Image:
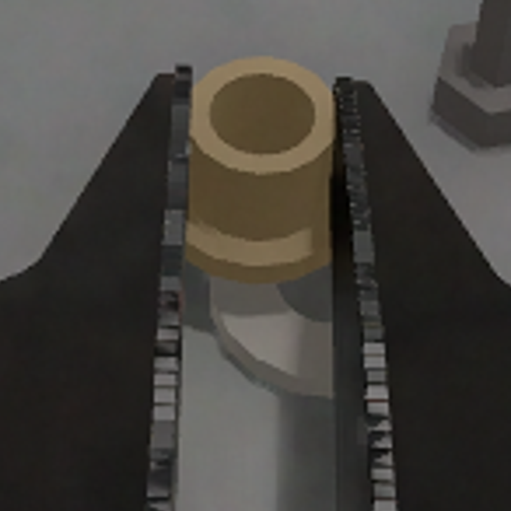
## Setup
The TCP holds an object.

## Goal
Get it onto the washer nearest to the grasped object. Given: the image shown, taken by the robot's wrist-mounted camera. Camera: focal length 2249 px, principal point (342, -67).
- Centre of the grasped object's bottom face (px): (257, 200)
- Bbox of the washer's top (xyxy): [210, 187, 444, 380]
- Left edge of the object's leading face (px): (154, 191)
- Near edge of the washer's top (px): (319, 381)
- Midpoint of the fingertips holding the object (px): (261, 87)
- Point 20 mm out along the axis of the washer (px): (351, 89)
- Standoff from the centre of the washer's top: 3.5 mm
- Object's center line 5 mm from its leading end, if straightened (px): (261, 154)
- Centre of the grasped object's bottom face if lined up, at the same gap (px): (331, 249)

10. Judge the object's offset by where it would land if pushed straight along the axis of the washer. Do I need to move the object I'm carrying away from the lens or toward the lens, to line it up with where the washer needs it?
I need to move it toward the lens.

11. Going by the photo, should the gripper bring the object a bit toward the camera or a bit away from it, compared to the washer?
A bit toward the camera, 3.5 mm.

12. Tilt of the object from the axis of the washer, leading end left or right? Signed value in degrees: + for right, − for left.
1.0

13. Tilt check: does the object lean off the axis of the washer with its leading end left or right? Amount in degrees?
1.0 degrees right

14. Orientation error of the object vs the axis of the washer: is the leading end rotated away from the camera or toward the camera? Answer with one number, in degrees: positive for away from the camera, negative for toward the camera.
-0.8

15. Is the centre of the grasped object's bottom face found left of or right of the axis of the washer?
Left

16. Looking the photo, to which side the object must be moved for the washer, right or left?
Right
